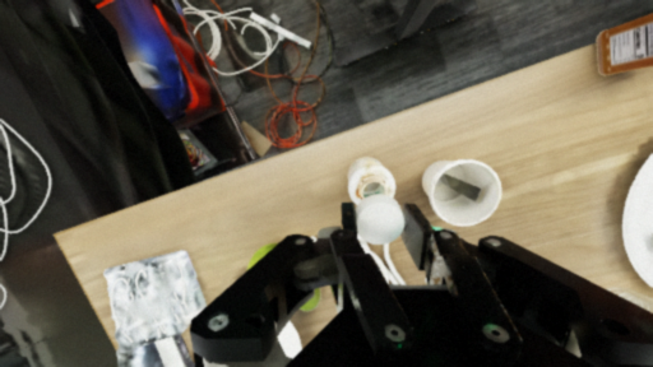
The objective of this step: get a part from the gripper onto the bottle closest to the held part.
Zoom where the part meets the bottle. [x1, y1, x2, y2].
[300, 140, 430, 270]
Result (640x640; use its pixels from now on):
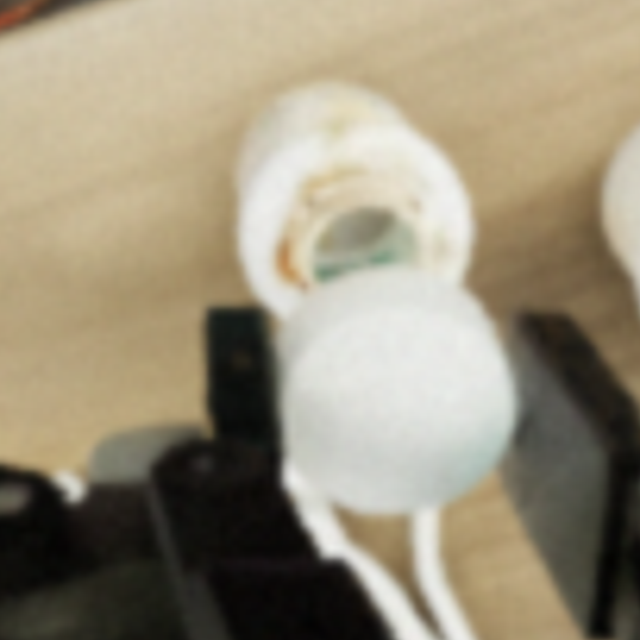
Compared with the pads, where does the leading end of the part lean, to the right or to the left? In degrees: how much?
Right, 1.3 degrees
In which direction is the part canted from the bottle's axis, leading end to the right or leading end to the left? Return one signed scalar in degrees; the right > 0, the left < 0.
-2.7
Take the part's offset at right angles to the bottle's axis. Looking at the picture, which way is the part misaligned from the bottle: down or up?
Up
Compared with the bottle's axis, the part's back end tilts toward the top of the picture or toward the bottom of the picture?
Down
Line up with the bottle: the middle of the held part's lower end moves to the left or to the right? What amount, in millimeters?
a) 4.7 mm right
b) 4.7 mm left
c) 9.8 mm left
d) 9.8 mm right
a
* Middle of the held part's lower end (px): (382, 368)
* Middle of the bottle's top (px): (367, 263)
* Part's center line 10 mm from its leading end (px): (395, 411)
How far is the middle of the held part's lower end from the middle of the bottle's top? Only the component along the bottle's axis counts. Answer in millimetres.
Hard to tell from nearly end-on: roughly 58 to 84 mm. A side view would help.
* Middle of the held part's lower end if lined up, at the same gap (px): (421, 402)
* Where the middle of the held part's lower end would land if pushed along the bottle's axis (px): (339, 239)
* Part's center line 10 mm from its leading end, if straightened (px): (391, 396)
